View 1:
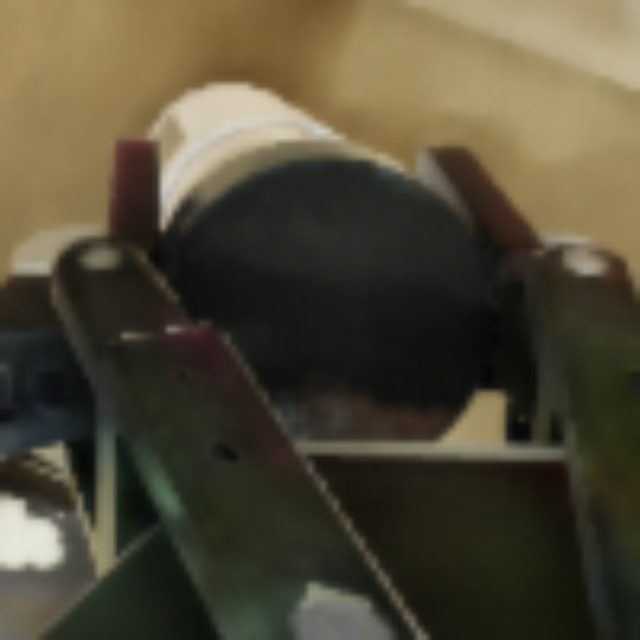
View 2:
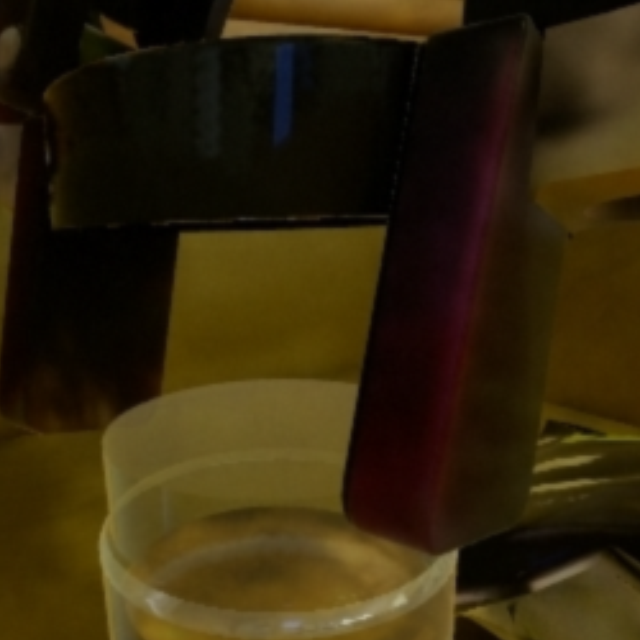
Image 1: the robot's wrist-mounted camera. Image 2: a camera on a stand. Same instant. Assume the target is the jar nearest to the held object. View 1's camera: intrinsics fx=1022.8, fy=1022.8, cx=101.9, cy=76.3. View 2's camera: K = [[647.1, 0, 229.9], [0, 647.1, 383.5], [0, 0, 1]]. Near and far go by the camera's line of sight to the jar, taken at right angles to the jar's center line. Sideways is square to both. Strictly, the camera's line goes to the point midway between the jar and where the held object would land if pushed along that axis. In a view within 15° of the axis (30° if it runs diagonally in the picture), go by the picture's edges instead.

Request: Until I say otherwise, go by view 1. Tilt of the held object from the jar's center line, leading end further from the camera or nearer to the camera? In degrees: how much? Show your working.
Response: If it were straight, the held object would be seen about 18° from end-on
It's seen about 23° from end-on
Its rear end leans 23 - 18 = 5° further from the camera, so its leading end points nearer to the camera
Answer: 5 deg nearer

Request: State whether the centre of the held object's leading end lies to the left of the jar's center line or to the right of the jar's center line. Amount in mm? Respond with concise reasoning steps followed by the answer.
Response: Leading end at (306, 293), jar at (284, 256)
Gap along the axis ≈ 22.3 mm
Pushed straight on, it lands at (282, 255)
Its miss has a component of 1.0 px to the left
Scale that way ≈ 6.19 px/mm
Offset = 1.0 / 6.19 = 0.2 mm
Answer: 0.2 mm left
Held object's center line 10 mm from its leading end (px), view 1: (322, 319)
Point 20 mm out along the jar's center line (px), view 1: (305, 290)
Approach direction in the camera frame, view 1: [0.03, -0.07, 1.00]
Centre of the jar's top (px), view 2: (271, 422)
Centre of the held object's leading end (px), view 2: (268, 226)
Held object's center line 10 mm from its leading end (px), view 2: (266, 126)
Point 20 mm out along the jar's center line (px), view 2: (267, 248)
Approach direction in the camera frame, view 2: [0.04, 0.96, 0.29]
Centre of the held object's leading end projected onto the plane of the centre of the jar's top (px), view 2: (272, 423)
